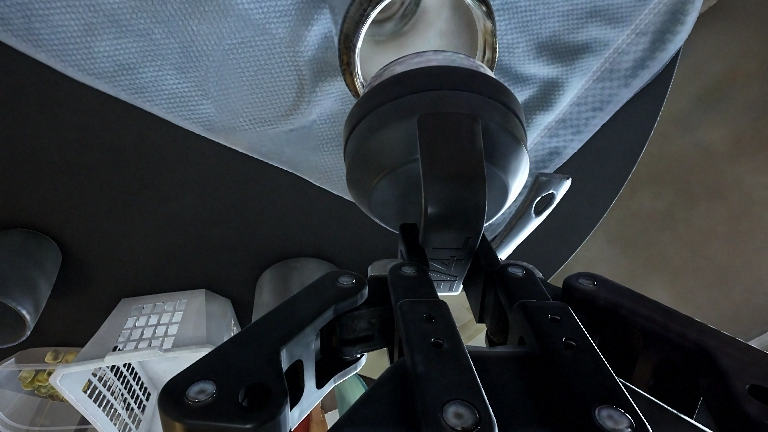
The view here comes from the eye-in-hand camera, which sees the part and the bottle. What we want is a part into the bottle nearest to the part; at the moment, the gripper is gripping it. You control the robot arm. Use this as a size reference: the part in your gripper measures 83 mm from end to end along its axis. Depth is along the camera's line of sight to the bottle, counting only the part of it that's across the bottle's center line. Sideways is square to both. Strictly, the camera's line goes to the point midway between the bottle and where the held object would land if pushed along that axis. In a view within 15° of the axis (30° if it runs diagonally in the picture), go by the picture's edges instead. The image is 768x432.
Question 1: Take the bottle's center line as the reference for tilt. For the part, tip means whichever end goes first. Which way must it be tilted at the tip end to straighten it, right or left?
left
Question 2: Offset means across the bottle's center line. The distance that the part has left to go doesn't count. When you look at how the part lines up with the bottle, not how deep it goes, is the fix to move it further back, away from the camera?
No
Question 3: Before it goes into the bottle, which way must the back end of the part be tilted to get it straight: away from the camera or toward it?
The back end must be tilted 9.4° toward the camera.
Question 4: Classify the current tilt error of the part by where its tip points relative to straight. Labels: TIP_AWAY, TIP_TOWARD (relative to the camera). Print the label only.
TIP_TOWARD
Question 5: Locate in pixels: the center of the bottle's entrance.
[426, 63]
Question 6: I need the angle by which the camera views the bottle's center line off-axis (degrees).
23.4°
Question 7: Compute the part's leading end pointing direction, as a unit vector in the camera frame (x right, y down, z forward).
[0.00, -0.82, 0.58]
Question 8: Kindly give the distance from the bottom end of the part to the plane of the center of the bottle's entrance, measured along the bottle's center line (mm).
26.8 mm
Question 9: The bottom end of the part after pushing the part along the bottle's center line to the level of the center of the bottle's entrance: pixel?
[417, 91]
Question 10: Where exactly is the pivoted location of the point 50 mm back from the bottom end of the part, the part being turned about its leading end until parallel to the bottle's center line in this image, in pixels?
[460, 170]
